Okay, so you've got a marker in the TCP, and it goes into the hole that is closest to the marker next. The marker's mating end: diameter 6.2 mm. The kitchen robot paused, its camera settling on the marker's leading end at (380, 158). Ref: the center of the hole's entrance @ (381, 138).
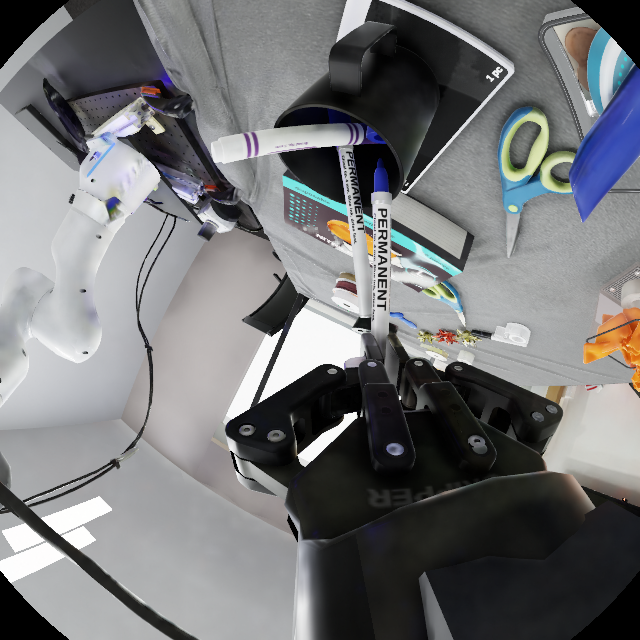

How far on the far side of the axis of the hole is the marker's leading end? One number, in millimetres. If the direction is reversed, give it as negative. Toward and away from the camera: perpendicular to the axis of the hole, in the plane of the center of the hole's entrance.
-2.4
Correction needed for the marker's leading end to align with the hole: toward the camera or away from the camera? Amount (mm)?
2.4 mm away
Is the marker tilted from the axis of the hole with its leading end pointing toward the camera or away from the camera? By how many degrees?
2 degrees away
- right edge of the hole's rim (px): (389, 138)
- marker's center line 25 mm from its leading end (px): (381, 197)
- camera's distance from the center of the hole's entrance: 18.4 cm
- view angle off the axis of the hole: 66 degrees
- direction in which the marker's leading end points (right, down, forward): [0.00, -0.98, -0.19]
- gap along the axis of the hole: 15.1 mm
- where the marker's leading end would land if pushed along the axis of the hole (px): (381, 136)
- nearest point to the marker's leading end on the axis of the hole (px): (380, 159)
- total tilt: 6 degrees
